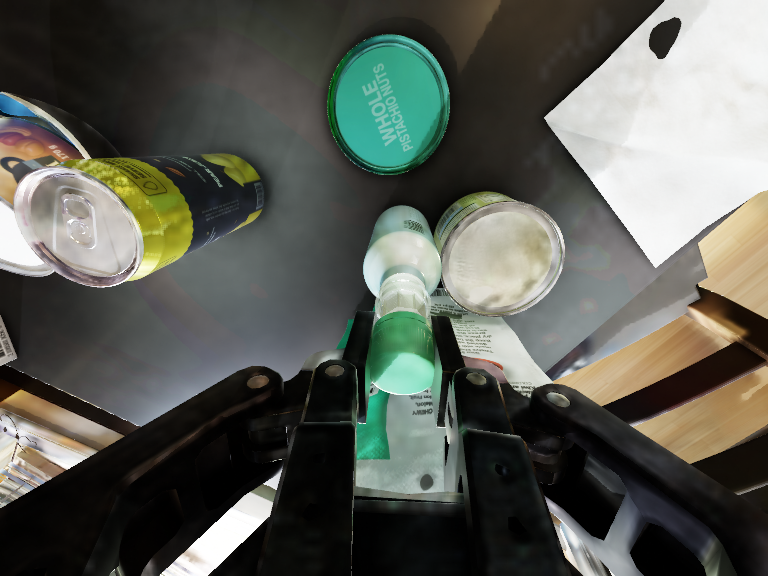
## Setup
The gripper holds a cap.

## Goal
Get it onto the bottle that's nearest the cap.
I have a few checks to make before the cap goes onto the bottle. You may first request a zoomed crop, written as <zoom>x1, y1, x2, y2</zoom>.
<zoom>340, 290, 450, 400</zoom>
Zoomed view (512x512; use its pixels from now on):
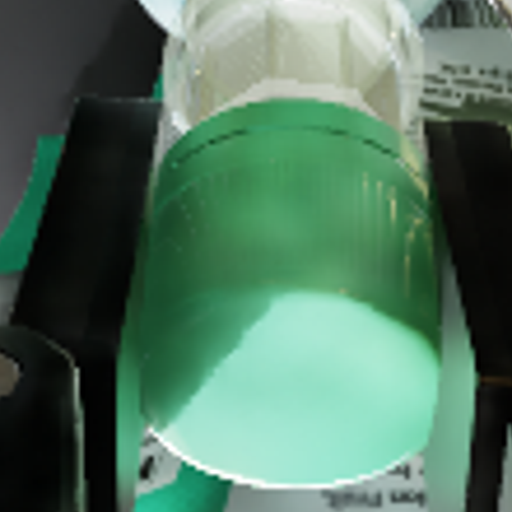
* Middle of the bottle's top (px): (294, 175)
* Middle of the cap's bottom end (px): (294, 206)
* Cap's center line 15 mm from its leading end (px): (290, 346)
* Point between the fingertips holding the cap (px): (290, 211)
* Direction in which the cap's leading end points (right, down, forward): [0.07, -0.60, 0.80]
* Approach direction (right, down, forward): [0.05, -0.41, 0.91]
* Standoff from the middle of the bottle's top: 8 mm
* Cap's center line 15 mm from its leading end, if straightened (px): (296, 314)
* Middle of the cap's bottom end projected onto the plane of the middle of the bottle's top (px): (293, 159)
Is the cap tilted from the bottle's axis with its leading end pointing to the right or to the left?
Right
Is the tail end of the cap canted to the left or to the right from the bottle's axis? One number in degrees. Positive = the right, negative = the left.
-2
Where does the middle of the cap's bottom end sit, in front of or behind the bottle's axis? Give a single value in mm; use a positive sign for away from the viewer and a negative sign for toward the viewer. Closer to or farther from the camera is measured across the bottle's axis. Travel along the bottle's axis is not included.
-2
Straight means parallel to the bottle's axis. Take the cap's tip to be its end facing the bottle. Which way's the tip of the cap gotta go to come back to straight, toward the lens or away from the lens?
Away
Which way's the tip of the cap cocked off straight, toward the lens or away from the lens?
Toward
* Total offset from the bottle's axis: 2 mm
